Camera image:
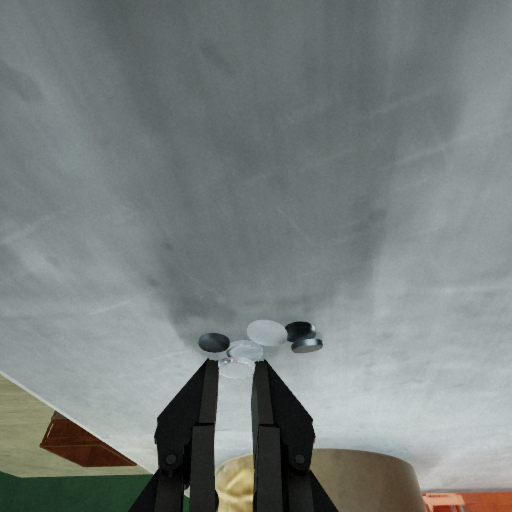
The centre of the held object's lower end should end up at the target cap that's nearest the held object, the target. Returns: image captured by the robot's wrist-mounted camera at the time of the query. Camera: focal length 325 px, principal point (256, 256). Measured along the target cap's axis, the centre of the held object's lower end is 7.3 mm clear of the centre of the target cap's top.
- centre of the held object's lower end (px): (236, 365)
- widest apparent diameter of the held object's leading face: 39 px
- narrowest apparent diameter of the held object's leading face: 18 px
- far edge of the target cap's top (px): (243, 362)
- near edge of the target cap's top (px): (244, 345)
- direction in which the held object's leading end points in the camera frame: [0.03, -0.71, 0.70]
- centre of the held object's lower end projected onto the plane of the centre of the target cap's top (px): (237, 352)
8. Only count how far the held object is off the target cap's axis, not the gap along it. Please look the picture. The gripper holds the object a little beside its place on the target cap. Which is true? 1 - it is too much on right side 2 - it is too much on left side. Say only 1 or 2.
2
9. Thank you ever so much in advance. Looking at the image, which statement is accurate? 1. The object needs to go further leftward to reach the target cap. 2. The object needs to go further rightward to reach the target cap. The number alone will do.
2
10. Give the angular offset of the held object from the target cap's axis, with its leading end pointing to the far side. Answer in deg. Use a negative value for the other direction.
0
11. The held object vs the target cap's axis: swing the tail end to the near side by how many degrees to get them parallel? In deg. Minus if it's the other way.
0
